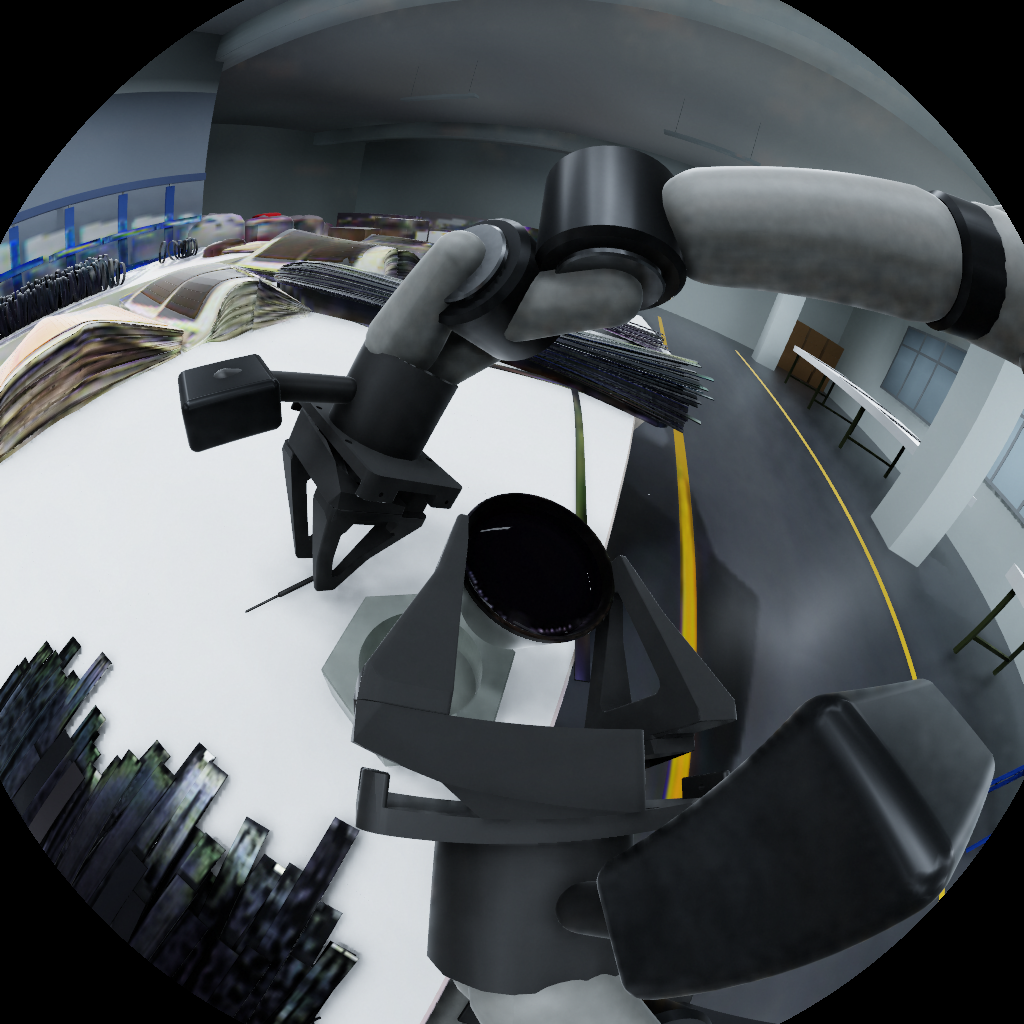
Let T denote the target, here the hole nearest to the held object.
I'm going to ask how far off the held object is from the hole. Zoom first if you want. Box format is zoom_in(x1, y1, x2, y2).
zoom_in(320, 440, 780, 900)
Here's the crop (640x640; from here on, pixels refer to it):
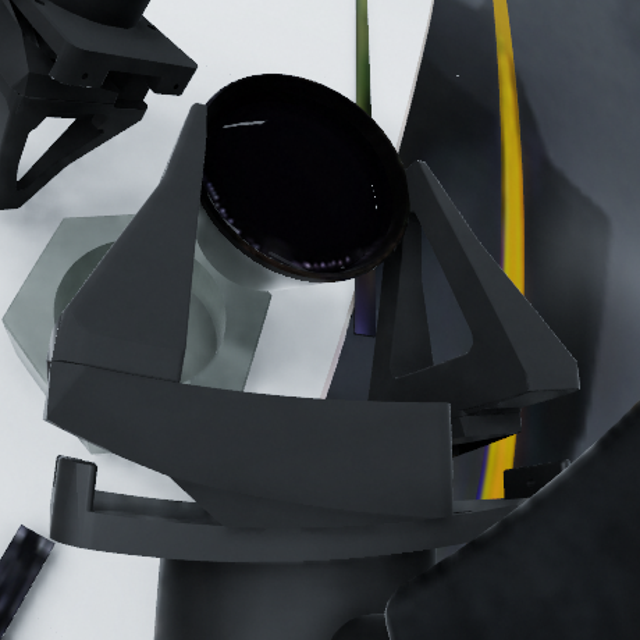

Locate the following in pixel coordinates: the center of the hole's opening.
(140, 310)

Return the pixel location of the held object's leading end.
(257, 229)

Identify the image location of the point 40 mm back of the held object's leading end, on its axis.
(308, 166)

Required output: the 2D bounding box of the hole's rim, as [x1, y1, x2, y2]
[54, 239, 226, 391]

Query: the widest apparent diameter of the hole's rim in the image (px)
173 px

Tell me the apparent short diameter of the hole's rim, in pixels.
151 px

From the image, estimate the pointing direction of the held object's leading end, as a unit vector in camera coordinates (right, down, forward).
[-0.36, 0.61, 0.71]

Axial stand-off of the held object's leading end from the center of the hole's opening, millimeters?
36.5 mm

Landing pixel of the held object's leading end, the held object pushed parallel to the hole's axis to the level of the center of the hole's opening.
(238, 283)

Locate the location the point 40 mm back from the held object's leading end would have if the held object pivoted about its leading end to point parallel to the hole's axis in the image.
(286, 146)

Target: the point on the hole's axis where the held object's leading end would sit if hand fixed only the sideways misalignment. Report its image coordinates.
(143, 257)

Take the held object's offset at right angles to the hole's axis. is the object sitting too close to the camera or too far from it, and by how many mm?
too far from the camera, 20.4 mm

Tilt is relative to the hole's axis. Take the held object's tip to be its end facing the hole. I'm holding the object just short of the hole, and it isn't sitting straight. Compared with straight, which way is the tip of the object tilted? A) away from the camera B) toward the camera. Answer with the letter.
A

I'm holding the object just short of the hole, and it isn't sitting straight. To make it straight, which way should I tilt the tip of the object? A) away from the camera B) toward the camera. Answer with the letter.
B

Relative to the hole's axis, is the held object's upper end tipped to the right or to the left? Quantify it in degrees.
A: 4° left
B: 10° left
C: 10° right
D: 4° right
C

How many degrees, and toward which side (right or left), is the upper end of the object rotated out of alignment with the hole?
10° to the right
